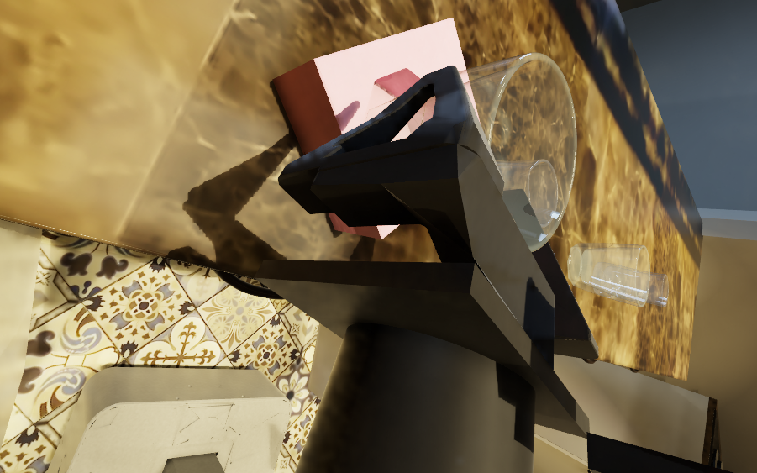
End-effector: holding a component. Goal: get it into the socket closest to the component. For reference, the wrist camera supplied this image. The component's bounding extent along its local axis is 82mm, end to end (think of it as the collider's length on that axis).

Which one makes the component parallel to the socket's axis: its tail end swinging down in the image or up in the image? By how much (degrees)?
4.3 degrees up
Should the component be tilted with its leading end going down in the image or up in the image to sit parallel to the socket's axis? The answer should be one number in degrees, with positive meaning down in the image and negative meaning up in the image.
4.3
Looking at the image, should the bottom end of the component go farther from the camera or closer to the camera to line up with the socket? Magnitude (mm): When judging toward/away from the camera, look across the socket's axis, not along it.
16.0 mm farther
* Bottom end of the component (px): (396, 151)
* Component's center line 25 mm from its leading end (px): (430, 152)
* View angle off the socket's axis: 47.8 degrees
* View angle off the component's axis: 45.2 degrees
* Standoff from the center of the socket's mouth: 2.8 mm
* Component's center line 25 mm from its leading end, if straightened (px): (430, 148)
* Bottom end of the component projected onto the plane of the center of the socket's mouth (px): (392, 151)
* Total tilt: 4.3 degrees
